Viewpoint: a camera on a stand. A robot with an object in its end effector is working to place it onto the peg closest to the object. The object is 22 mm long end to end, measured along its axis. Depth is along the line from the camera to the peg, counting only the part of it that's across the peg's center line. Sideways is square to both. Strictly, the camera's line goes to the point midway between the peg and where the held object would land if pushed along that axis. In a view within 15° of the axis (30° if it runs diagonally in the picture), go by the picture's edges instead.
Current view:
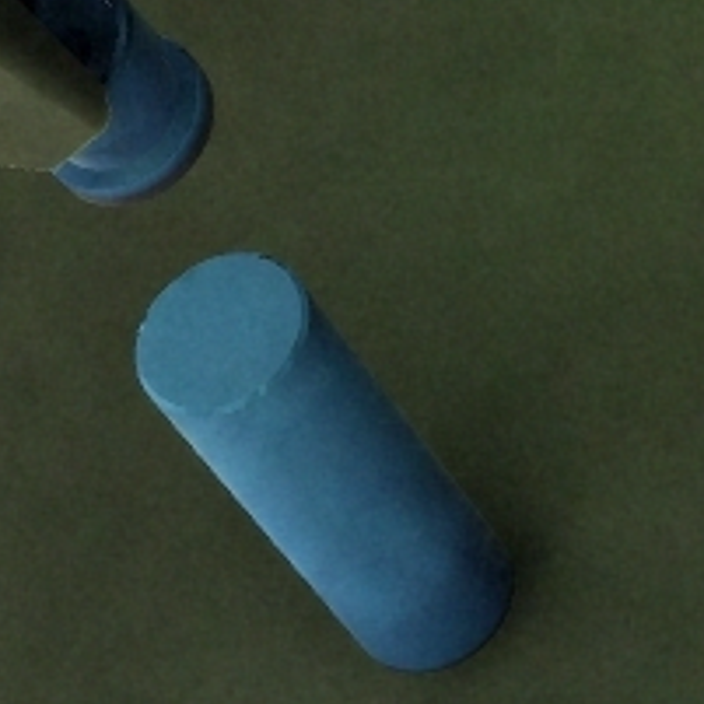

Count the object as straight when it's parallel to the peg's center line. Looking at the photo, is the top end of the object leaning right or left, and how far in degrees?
Left, 4°
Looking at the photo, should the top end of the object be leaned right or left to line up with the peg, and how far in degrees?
Right, 4°
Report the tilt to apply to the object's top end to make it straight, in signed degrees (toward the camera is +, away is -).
-6°
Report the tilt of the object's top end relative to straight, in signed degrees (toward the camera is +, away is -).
+6°
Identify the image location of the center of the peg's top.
(219, 331)
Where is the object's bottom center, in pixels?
(134, 126)
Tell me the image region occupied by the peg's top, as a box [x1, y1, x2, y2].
[133, 249, 305, 414]
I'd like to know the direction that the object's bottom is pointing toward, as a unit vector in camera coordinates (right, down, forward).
[0.37, 0.43, 0.82]
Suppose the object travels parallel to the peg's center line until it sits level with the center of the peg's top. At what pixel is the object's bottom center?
(273, 303)
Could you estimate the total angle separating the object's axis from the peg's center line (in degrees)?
7 degrees
